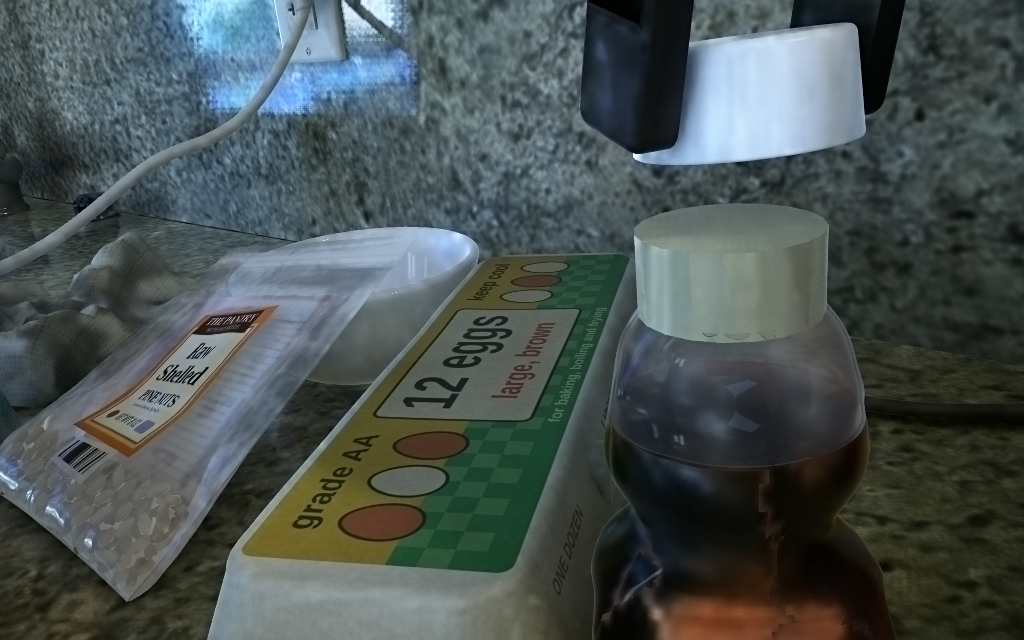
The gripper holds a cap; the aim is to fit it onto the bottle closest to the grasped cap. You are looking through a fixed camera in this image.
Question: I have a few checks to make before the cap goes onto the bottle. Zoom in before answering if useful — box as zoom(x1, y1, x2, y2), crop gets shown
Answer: zoom(570, 0, 970, 400)
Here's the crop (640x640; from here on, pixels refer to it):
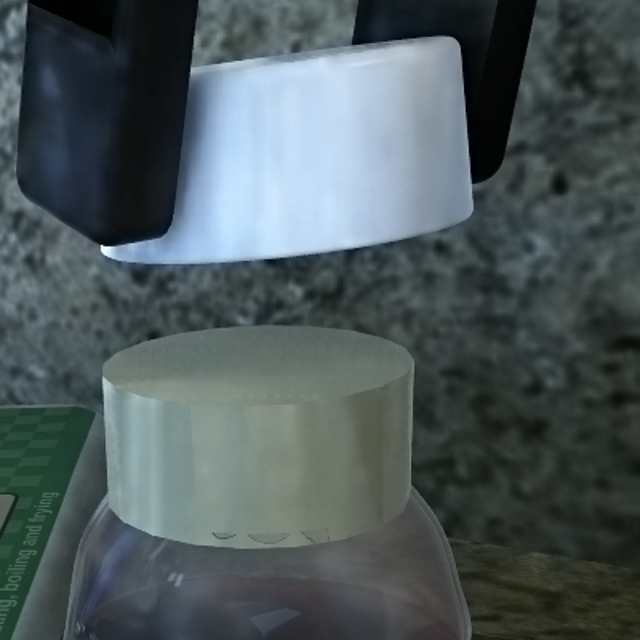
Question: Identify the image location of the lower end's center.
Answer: (281, 231)
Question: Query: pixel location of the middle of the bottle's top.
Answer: (253, 362)
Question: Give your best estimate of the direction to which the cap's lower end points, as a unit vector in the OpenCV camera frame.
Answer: [0.14, 0.95, 0.28]
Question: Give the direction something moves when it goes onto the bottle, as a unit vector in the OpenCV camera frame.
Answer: [0.09, 0.93, 0.35]
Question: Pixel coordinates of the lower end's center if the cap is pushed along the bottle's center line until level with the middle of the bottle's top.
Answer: (281, 355)
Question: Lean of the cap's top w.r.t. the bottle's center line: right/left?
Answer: Left
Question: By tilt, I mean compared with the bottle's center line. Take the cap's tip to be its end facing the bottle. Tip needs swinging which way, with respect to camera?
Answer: Away from the camera.
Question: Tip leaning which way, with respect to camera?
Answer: Toward the camera.
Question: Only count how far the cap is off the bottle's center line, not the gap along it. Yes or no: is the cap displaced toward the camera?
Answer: No
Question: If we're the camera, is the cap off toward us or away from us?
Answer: away from us
